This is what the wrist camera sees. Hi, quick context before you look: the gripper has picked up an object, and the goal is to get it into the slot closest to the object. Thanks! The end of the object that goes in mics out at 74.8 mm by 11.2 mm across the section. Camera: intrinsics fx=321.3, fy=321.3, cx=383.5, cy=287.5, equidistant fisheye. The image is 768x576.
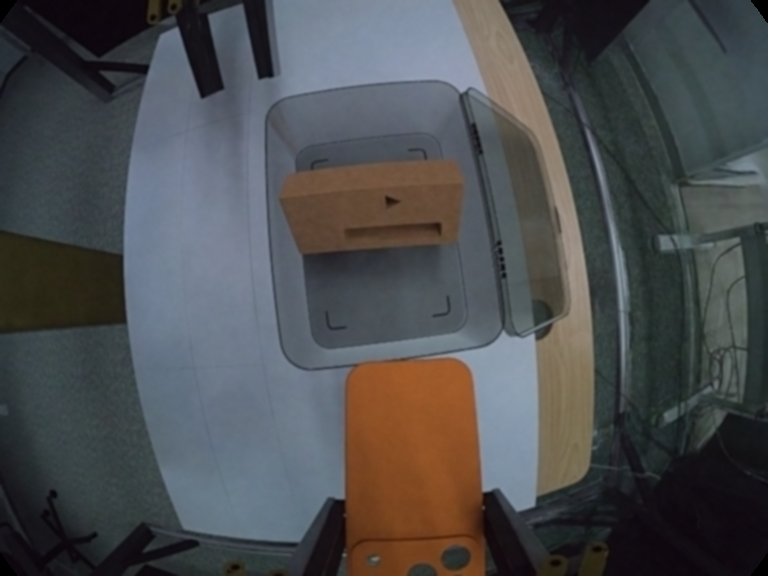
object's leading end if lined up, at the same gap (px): [400, 363]

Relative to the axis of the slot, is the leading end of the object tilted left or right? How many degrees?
right, 1°

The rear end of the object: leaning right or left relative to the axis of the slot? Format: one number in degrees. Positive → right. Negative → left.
-1

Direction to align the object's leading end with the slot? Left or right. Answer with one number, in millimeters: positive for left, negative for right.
5.0

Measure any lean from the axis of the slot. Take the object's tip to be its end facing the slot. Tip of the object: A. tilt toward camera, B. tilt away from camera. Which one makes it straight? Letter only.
B

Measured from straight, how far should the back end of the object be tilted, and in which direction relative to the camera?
7°, toward the camera
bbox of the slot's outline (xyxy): [343, 222, 442, 243]
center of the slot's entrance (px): [393, 232]
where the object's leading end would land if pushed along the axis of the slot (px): [399, 229]
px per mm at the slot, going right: 1.2
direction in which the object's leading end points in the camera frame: [-0.02, -0.87, 0.50]
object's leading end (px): [408, 361]
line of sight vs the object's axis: 73°
